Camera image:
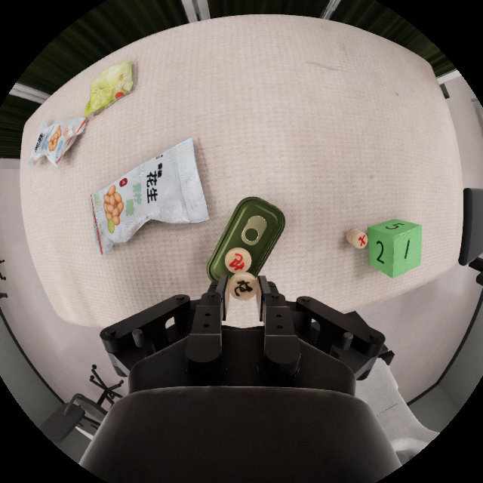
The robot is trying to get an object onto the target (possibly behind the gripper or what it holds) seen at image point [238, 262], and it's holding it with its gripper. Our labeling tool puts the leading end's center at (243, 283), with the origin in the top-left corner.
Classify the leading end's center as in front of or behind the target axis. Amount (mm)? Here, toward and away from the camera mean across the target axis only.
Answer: behind, 14 mm
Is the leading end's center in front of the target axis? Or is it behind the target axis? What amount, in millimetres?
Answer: behind, 14 mm
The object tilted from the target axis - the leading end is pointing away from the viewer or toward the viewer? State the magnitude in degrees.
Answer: away, 2.0°
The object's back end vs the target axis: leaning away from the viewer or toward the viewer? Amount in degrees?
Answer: toward, 2.0°
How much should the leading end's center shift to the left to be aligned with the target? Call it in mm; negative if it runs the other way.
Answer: 5
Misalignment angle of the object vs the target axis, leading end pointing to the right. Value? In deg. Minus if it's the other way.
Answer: -0.1
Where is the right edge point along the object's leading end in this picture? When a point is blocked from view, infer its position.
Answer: (256, 284)
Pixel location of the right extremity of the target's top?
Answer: (250, 262)
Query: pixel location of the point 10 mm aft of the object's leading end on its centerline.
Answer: (243, 288)
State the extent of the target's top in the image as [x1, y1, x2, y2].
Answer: [225, 250, 250, 274]
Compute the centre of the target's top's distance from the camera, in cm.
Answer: 17.4 cm
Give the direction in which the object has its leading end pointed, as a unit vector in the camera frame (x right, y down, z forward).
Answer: [0.01, -0.19, 0.98]
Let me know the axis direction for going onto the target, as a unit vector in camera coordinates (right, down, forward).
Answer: [0.01, -0.23, 0.97]
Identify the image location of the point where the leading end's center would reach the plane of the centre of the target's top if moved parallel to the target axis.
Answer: (243, 277)
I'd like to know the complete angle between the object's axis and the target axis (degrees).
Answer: 2.0°
